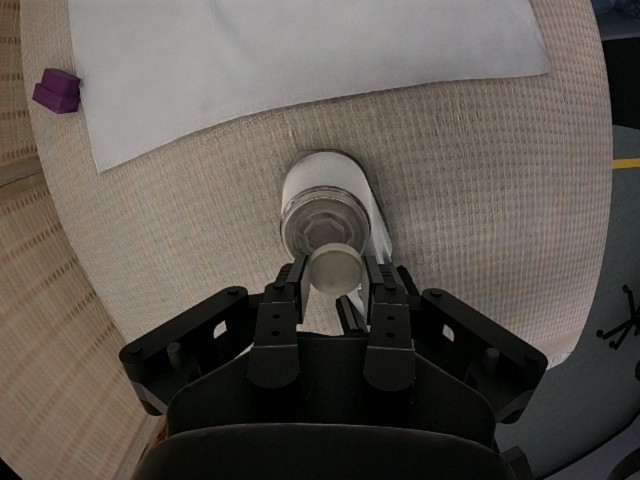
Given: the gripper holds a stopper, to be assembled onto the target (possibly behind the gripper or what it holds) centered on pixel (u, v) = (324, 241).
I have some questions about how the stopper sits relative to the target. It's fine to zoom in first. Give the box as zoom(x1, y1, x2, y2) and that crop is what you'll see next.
zoom(250, 190, 390, 330)
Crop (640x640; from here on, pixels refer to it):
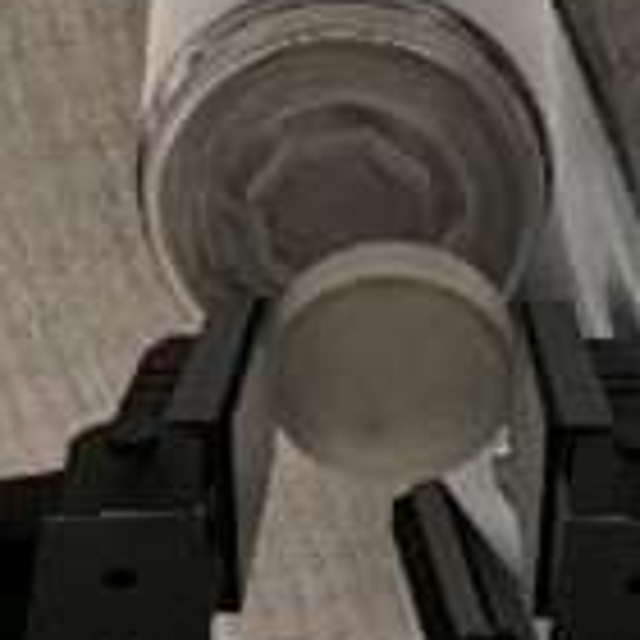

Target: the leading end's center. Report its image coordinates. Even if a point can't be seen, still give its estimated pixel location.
(391, 349)

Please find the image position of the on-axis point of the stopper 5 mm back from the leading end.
(391, 371)

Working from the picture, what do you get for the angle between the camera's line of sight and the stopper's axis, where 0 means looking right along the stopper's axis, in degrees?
32

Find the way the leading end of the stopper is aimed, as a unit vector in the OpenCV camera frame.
[0.05, -0.45, 0.89]

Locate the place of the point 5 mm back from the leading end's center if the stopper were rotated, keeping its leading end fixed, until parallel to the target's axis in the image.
(392, 369)

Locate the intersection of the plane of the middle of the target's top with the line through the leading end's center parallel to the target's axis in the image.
(391, 331)

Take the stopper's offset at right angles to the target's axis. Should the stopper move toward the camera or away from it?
toward

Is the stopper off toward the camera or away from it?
away

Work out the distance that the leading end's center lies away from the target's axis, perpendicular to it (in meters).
0.0149
